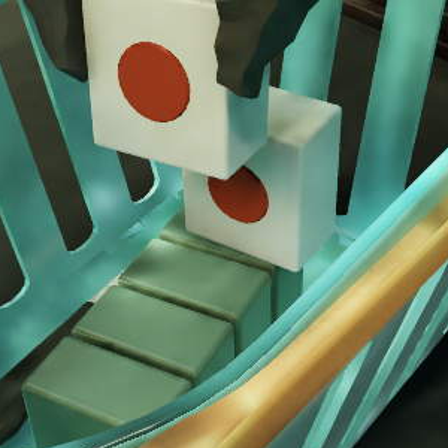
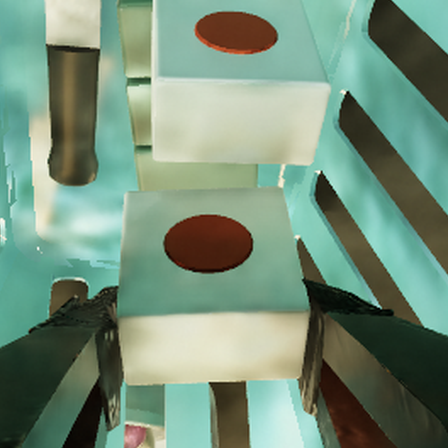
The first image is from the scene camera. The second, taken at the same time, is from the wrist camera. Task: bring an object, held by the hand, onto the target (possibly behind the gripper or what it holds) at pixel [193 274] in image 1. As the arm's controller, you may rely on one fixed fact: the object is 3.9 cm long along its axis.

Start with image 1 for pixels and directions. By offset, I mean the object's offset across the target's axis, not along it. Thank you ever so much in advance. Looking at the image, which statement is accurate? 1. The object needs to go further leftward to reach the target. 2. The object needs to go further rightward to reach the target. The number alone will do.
2
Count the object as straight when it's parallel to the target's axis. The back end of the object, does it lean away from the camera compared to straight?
Yes
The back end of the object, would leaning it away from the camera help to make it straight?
No
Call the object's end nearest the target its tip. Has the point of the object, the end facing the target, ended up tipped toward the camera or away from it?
Toward the camera
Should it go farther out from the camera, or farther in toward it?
Farther out from the camera, 1.7 mm.
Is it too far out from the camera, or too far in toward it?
Too far in toward the camera, 1.7 mm.
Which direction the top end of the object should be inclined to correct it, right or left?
It should be inclined to the left.
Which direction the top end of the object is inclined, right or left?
It is inclined to the right.
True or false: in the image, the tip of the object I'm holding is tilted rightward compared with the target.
False
